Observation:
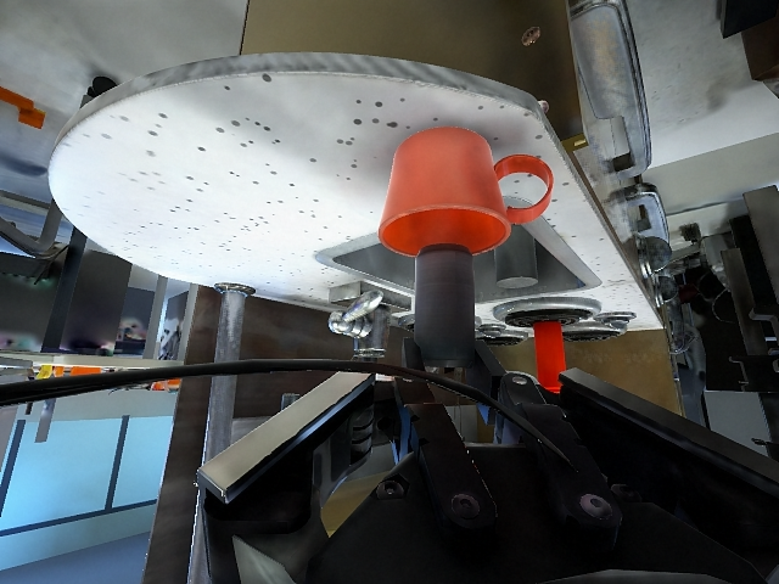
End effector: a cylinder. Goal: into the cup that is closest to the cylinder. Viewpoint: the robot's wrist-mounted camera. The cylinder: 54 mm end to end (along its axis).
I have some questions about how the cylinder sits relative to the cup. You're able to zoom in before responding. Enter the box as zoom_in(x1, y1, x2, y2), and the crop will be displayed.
zoom_in(330, 150, 580, 400)
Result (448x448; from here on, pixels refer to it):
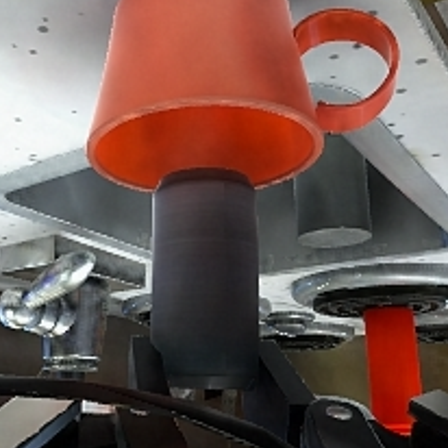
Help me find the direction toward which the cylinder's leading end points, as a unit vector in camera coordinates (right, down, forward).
[0.03, -0.98, 0.20]
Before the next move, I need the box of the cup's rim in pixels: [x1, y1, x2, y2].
[94, 106, 313, 193]
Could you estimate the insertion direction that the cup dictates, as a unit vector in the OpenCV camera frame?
[0.02, -0.97, 0.25]
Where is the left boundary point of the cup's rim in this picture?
(95, 161)
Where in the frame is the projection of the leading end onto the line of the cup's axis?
(201, 165)
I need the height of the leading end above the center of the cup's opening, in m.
0.002
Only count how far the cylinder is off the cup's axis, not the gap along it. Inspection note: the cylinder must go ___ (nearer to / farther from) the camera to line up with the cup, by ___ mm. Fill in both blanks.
Nearer to, 11 mm
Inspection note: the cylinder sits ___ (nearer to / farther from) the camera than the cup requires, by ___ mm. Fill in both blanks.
Farther from, 11 mm
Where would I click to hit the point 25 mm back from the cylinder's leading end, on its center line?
(204, 274)
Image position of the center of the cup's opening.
(201, 157)
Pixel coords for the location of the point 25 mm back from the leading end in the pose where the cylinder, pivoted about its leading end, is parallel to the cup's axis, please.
(205, 273)
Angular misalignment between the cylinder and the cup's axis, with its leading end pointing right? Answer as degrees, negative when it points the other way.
1
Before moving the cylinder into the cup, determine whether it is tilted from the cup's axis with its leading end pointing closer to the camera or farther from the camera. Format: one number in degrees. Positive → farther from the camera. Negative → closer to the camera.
-3
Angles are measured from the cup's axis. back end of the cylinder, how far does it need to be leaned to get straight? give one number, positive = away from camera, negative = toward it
-3°
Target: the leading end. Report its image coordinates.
(204, 181)
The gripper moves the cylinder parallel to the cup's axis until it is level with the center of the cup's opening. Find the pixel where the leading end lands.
(204, 174)
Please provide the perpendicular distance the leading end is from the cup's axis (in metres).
0.011
